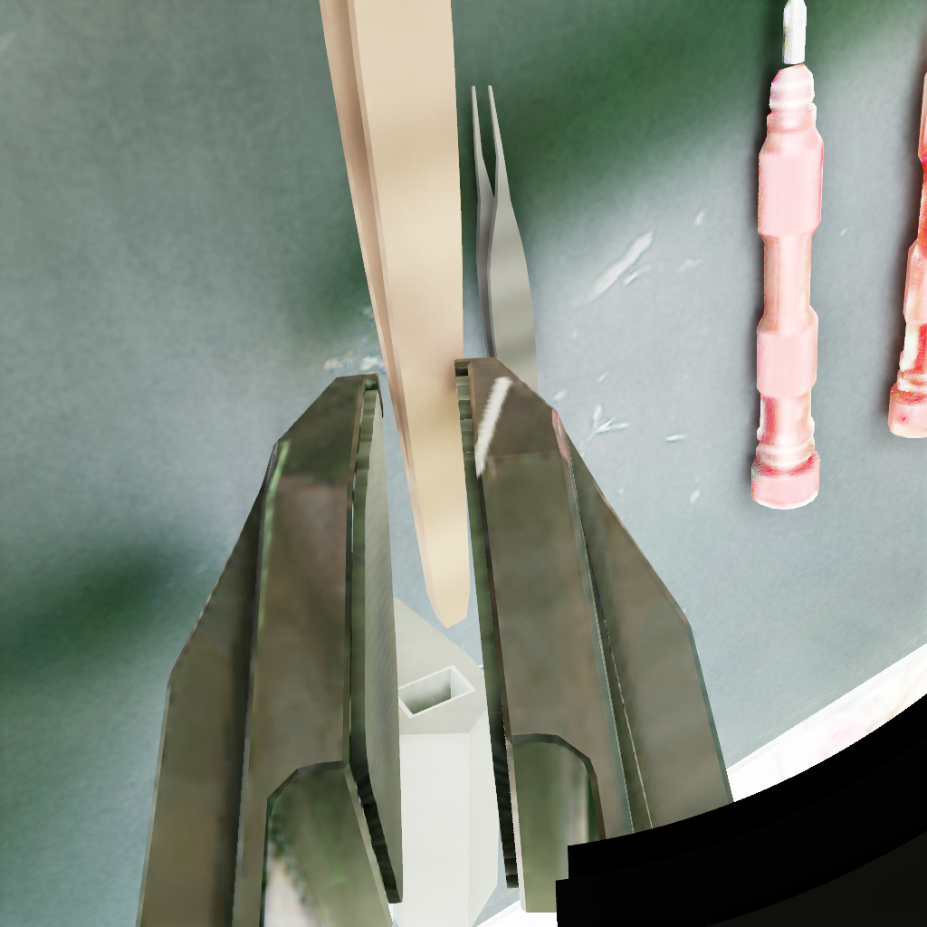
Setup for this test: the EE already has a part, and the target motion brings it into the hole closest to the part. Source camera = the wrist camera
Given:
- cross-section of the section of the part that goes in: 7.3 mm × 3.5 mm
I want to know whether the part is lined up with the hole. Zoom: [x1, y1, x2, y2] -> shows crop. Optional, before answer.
[270, 380, 650, 760]
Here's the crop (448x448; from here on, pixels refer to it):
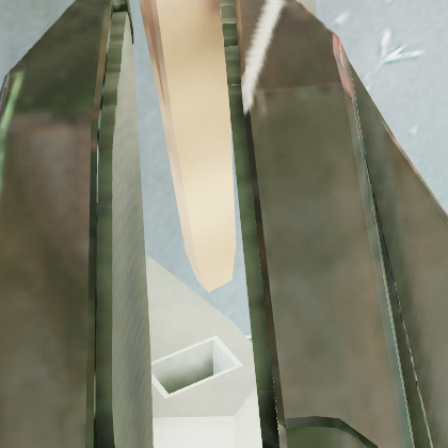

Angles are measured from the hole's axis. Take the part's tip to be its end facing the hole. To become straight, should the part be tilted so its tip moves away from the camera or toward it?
It should be tilted so its tip moves toward the camera.
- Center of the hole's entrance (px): (191, 366)
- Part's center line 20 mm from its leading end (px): (200, 155)
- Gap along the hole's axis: 10.7 mm

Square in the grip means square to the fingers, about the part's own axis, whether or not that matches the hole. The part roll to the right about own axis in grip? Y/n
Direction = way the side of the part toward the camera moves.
Yes
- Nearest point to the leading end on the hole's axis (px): (190, 294)
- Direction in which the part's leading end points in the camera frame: [0.07, 0.75, 0.66]

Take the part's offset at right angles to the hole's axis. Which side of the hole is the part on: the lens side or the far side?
the far side

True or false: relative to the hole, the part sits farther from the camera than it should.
True
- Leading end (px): (214, 279)

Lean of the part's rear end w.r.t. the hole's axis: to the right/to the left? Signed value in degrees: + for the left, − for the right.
+4

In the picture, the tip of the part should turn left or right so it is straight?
left

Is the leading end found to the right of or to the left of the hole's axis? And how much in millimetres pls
2.8 mm right

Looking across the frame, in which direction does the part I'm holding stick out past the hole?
To the right.
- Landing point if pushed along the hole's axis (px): (214, 350)
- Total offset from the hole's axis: 3.8 mm
